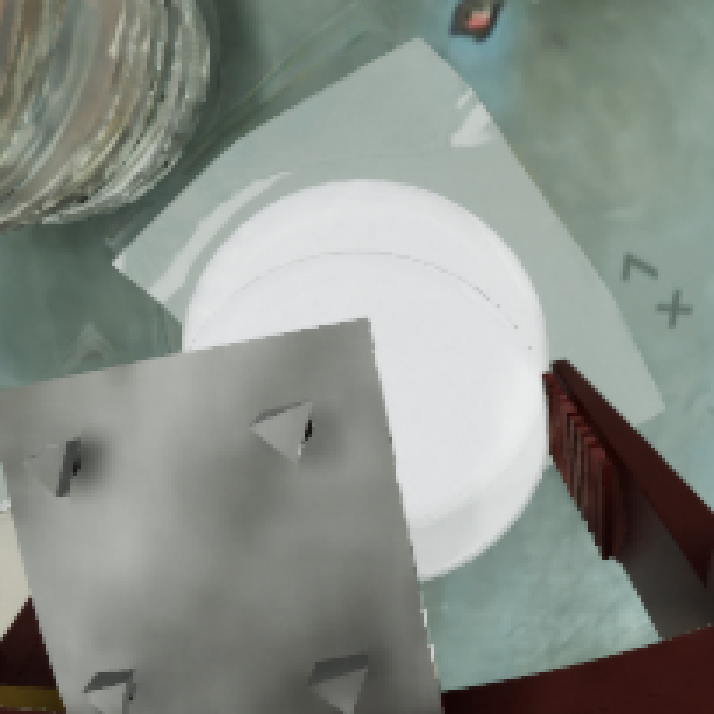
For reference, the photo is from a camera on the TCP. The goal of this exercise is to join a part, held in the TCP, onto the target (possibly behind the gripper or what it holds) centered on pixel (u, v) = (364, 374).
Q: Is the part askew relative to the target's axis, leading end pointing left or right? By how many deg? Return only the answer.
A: Left, 1°

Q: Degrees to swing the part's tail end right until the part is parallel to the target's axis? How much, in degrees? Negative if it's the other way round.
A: -1

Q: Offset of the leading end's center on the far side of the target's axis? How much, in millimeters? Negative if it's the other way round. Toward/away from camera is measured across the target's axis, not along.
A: 13

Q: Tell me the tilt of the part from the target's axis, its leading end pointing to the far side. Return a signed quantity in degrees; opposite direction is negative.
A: -2

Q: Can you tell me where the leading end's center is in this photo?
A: [361, 441]

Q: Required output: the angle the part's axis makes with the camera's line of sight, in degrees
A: 29°

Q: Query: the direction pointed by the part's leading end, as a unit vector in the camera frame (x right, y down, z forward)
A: [-0.05, -0.35, 0.93]

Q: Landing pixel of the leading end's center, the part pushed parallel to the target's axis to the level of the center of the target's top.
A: [362, 427]

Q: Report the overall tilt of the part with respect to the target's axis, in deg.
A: 2°
